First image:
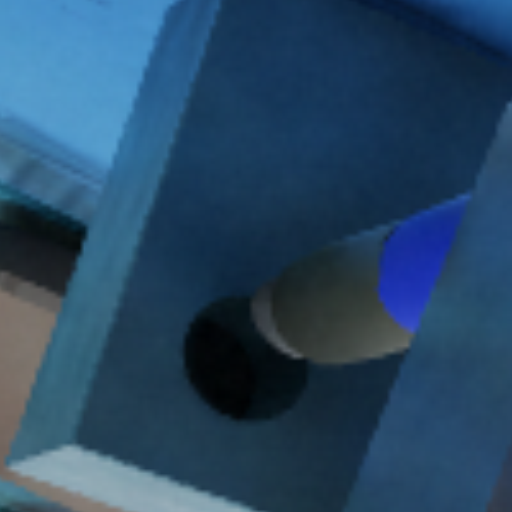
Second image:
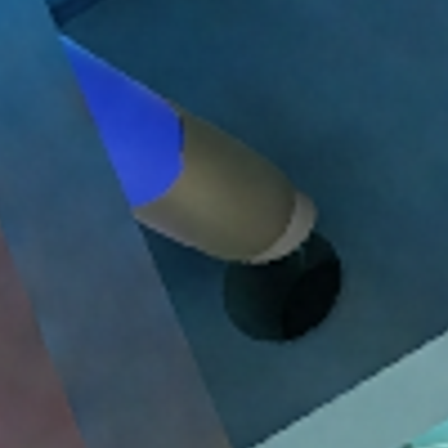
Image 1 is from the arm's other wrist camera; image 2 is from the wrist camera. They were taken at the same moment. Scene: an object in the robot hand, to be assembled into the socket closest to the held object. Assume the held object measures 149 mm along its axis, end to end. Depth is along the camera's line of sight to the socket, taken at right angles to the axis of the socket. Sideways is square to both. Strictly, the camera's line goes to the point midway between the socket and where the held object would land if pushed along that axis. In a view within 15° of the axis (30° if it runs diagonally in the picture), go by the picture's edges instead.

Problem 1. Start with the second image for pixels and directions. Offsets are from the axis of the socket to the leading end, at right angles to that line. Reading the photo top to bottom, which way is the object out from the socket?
Toward the top

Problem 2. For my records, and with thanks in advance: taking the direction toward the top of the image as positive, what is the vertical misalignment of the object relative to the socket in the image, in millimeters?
+4 mm

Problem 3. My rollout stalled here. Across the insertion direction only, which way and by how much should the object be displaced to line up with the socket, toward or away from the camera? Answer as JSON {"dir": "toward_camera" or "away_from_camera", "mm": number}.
{"dir": "toward_camera", "mm": 2}

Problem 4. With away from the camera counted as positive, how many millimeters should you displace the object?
-2 mm
